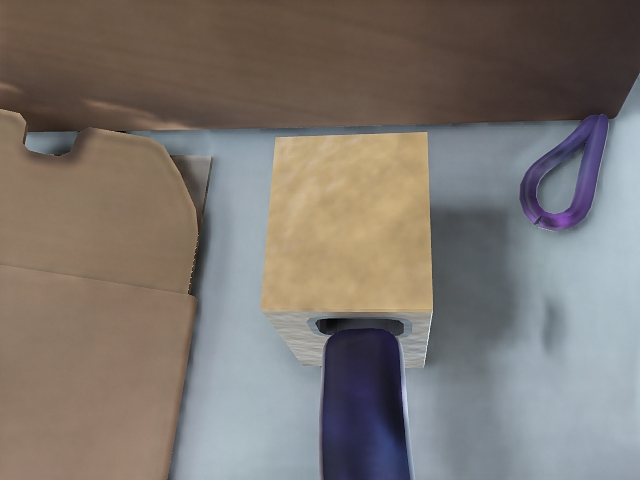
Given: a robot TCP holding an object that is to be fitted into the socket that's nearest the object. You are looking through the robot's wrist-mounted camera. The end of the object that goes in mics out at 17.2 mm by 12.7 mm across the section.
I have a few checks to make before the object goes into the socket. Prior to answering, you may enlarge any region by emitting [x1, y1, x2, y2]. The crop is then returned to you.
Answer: [220, 220, 480, 480]
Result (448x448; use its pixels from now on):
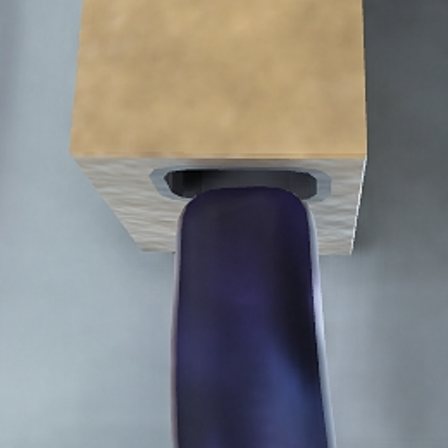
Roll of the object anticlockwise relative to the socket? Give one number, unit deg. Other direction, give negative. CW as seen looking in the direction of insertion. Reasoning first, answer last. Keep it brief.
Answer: Across its leading end, its midline runs from (191, 198) to (297, 194)
Matched to the socket, that would run from (192, 199) to (297, 193)
So it's rolled about 1° clockwise
=> -1
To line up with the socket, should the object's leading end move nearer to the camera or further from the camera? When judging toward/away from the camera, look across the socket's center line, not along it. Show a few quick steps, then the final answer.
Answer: Leading end at (244, 196), socket at (241, 185)
Gap along the axis ≈ 2.3 mm
Pushed straight in, it lands at (244, 178)
Its miss has a component of 7.1 px nearer to the camera
Scale that way ≈ 2.14 px/mm
Offset = 7.1 / 2.14 = 3.3 mm
=> Further
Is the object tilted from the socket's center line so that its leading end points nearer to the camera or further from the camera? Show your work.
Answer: Leading end at (244, 196)
20 mm back along its center line: (251, 363)
If it were straight, that would be at (241, 366)
The difference has a component of 2.3 px nearer to the camera
At about 0.91 px/mm, that's 2.3 / 0.91 = 2.5 mm
Its tail end leans asin(2.5 / 20) = 7° that way, so its leading end points further from the camera
=> Further
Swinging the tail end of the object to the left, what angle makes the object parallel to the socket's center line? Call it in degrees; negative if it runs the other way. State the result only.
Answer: 3
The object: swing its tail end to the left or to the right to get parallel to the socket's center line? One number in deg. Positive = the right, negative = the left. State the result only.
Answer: -3
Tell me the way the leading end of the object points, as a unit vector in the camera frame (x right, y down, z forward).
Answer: [0.00, -0.86, 0.52]
